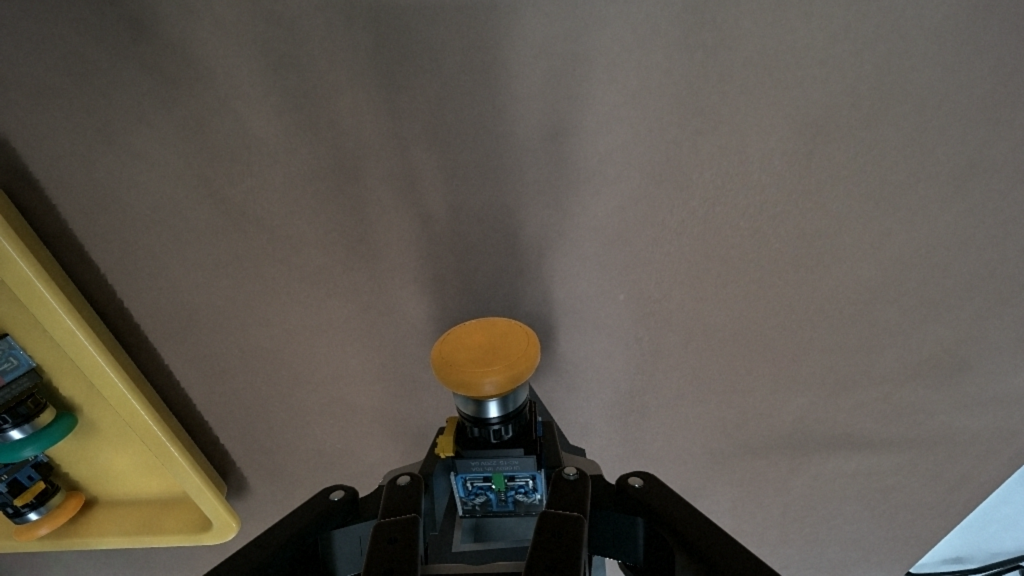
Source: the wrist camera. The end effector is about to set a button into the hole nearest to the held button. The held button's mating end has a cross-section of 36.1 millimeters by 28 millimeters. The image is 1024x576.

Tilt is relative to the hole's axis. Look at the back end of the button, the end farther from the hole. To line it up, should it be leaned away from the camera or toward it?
Toward it

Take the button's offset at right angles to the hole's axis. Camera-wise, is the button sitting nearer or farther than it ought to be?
farther

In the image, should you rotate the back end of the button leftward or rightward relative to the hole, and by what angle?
Leftward, 6°

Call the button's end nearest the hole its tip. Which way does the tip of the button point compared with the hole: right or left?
Left
